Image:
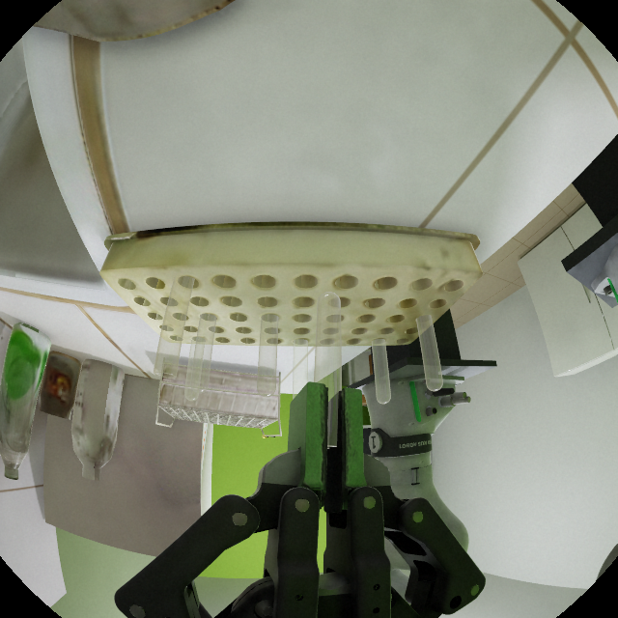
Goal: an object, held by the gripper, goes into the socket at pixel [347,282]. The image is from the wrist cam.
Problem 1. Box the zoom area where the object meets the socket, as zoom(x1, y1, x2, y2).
zoom(270, 250, 420, 400)
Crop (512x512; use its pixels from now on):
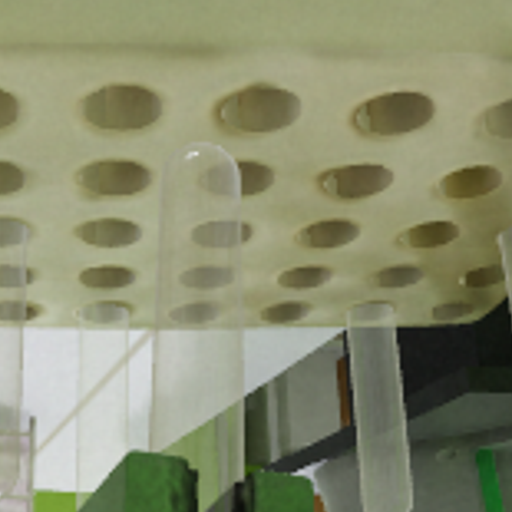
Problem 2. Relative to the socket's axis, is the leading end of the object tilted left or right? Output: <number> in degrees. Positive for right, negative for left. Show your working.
Leading end at (201, 150)
30 mm back along its center line: (198, 338)
If it were straight, that would be at (209, 349)
The difference has a component of 9.6 px left
At about 7.81 px/mm, that's 9.6 / 7.81 = 1.2 mm
Its tail end leans asin(1.2 / 30) = 2° that way, so its leading end points right
Final answer: +2
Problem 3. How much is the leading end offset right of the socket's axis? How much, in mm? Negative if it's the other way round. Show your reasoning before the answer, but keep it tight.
Leading end at (201, 150), socket at (262, 110)
Gap along the axis ≈ 7.5 mm
Pushed straight in, it lands at (198, 106)
Its miss has a component of 63.2 px left
Scale that way ≈ 6.72 px/mm
Offset = 63.2 / 6.72 = 9.4 mm
Final answer: -9.4
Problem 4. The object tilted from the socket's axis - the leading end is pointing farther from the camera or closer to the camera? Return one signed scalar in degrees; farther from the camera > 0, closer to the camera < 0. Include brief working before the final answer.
Leading end at (201, 150)
30 mm back along its center line: (198, 338)
If it were straight, that would be at (209, 349)
The difference has a component of 9.9 px closer to the camera
At about 2.49 px/mm, that's 9.9 / 2.49 = 4.0 mm
Its tail end leans asin(4.0 / 30) = 8° that way, so its leading end points farther from the camera
Final answer: +8
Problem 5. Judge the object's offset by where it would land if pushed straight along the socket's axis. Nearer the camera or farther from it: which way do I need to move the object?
Farther from it.
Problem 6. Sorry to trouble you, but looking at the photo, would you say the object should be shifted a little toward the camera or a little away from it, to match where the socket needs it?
away
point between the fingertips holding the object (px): (187, 505)
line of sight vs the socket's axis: 57 deg
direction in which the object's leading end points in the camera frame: [0.05, -0.82, 0.57]
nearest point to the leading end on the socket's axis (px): (266, 154)
